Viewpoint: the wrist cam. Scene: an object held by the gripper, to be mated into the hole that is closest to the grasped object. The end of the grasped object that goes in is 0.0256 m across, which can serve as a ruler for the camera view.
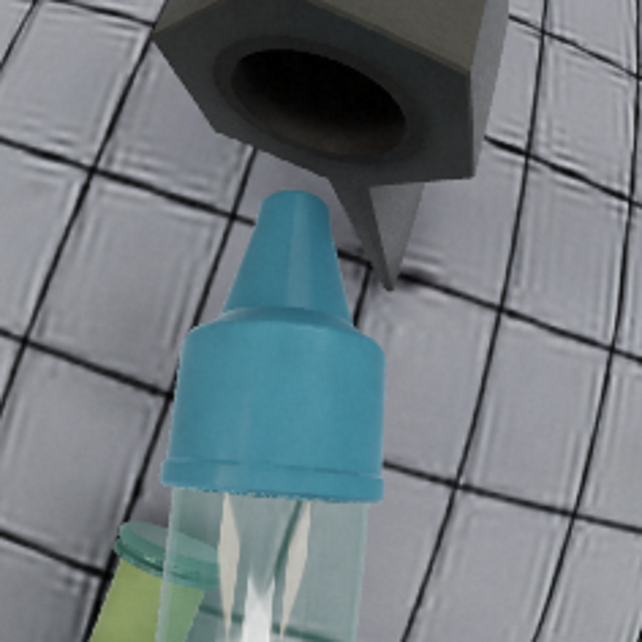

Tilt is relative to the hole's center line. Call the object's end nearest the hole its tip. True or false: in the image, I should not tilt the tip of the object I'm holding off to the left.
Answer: True
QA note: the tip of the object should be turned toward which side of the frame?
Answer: Right
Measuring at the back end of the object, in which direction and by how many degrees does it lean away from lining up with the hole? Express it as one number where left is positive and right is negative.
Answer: -15°
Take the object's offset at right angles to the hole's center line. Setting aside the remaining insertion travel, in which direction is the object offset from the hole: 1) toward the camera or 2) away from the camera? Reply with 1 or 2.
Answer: 2
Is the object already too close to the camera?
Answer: No
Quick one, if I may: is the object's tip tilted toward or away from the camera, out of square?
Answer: Away
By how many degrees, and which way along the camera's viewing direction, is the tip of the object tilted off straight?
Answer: 7° away from the camera
